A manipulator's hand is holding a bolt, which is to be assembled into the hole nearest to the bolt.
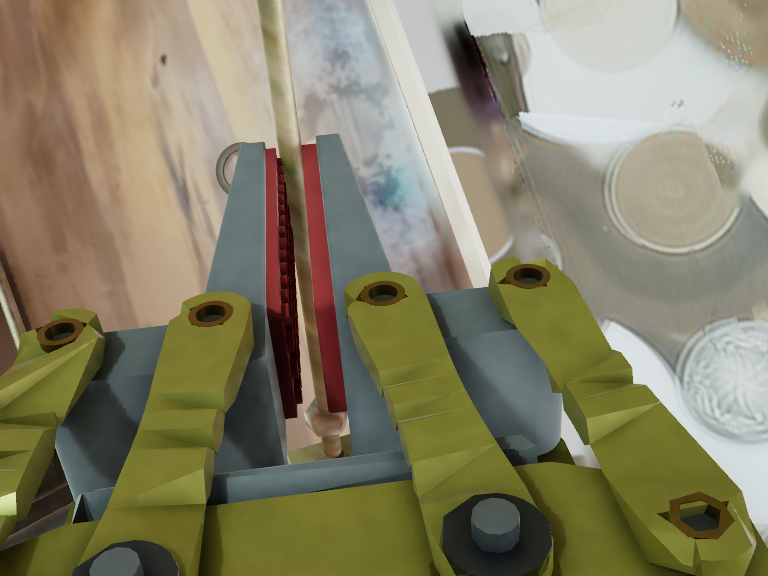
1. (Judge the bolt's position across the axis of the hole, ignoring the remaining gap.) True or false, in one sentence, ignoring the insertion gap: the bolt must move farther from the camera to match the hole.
False, it must not move farther from the camera.
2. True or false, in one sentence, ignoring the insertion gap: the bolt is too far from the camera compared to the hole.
True, it is too far from the camera.
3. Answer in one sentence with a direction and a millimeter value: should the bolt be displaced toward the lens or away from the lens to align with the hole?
It should be displaced 3.4 mm toward the lens.
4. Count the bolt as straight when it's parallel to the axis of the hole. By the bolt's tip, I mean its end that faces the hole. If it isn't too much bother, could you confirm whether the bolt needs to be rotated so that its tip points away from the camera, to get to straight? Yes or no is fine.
No
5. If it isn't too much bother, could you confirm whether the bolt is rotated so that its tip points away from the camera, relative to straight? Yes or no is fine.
Yes
